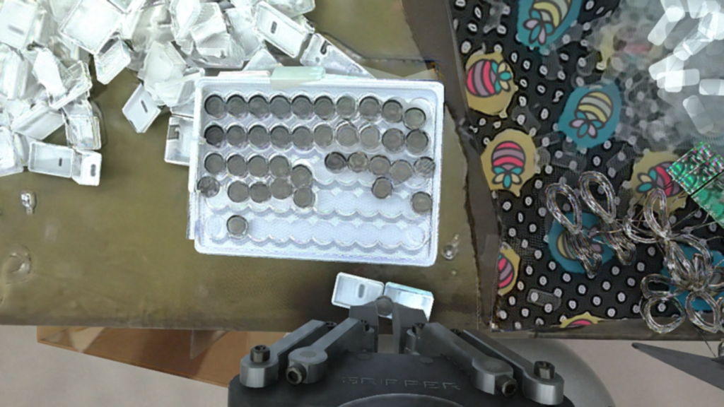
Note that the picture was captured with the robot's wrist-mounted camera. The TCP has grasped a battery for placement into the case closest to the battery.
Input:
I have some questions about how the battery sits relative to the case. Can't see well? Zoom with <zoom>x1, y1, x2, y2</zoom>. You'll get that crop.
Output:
<zoom>270, 200, 450, 380</zoom>
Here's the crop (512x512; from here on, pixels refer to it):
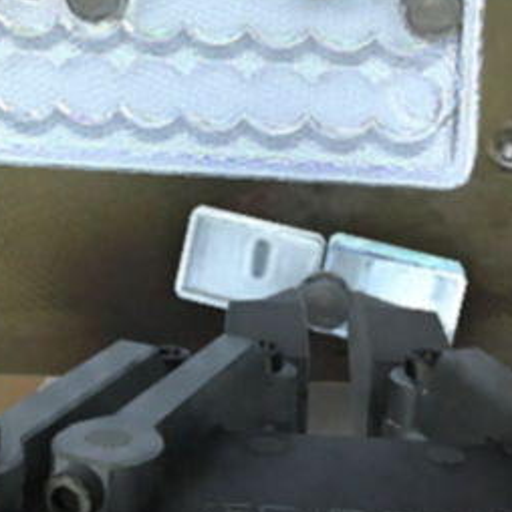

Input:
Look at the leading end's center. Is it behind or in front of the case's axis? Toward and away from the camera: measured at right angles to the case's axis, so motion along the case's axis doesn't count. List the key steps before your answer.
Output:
Leading end at (323, 297), case at (388, 302)
Gap along the axis ≈ 3.5 mm
Pushed straight in, it lands at (324, 292)
Its miss has a component of 4.7 px toward the viewer
Scale that way ≈ 5.01 px/mm
Offset = 4.7 / 5.01 = 0.9 mm
Answer: In front

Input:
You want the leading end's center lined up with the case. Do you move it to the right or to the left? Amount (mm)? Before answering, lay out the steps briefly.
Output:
Leading end at (323, 297), case at (388, 302)
Gap along the axis ≈ 3.5 mm
Pushed straight in, it lands at (324, 292)
Its miss has a component of 64.5 px to the left
Scale that way ≈ 5.17 px/mm
Offset = 64.5 / 5.17 = 12.5 mm
Answer: Right, 12.5 mm

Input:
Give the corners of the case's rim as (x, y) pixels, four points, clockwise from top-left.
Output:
(334, 249), (460, 280), (441, 356), (317, 324)

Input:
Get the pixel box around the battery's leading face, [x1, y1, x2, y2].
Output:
[293, 268, 353, 326]

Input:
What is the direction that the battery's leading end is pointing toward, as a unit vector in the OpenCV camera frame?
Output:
[0.02, -0.08, 1.00]
